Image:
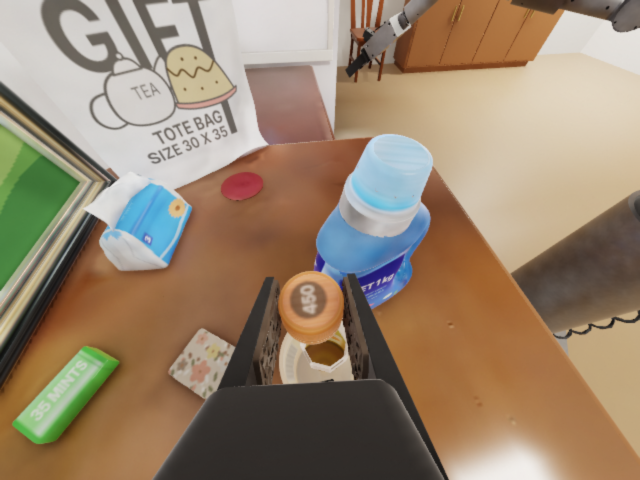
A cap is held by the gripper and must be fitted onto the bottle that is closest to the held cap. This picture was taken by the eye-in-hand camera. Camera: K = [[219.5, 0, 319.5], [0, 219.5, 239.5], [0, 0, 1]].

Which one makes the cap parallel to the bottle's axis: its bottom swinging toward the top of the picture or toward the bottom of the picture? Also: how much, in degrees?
Up, 0.9°

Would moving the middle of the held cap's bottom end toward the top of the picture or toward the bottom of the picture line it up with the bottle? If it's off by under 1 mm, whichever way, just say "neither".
Down

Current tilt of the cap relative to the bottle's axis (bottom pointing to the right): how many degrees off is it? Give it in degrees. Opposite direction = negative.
0.1

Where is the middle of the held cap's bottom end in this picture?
(312, 312)

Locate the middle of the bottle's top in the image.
(325, 340)

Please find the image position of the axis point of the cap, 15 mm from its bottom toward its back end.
(311, 301)

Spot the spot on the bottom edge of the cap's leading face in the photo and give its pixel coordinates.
(311, 344)

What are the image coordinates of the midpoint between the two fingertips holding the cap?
(311, 297)

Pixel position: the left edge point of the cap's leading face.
(282, 312)

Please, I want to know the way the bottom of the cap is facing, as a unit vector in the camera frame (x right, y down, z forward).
[0.01, 0.59, 0.80]

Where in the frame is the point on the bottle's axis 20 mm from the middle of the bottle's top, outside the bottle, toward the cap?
(326, 330)

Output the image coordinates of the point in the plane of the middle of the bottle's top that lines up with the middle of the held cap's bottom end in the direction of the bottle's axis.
(312, 314)

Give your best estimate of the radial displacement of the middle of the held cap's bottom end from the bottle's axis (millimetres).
15 mm
